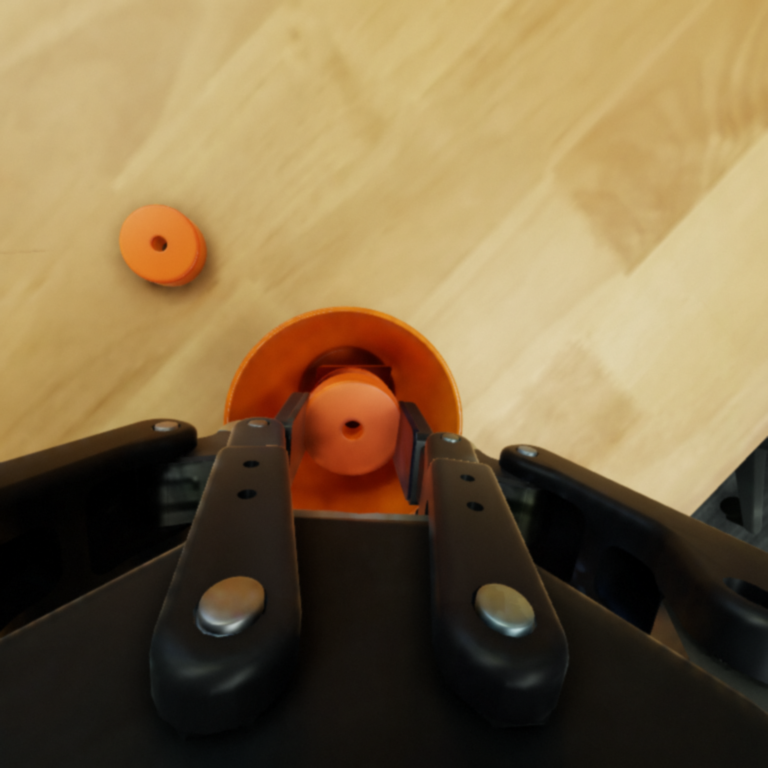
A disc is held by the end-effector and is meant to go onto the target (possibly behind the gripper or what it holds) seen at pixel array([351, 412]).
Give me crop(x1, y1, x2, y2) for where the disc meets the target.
crop(240, 320, 430, 510)
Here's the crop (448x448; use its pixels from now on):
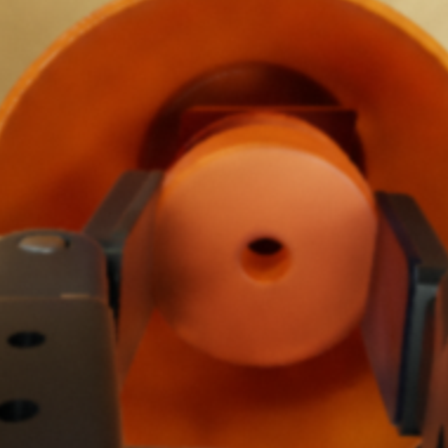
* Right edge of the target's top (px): (367, 216)
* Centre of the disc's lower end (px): (265, 234)
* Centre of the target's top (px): (262, 218)

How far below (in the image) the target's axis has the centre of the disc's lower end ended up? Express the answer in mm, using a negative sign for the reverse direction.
0.1
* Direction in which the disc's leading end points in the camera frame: [-0.09, -0.30, 0.95]

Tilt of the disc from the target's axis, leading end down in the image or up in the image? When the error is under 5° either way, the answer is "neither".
Up
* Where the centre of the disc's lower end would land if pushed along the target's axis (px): (264, 218)
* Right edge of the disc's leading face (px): (379, 232)

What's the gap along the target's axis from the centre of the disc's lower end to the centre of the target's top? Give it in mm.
Unclear when looking along the axis: probably 2 to 18 mm. A look from the side would help.

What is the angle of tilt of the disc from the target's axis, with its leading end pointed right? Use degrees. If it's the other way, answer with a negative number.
1

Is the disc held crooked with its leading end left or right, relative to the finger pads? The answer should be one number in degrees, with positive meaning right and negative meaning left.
0
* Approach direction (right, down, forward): [-0.11, -0.11, 0.99]
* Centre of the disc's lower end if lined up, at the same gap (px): (263, 233)
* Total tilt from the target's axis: 11°
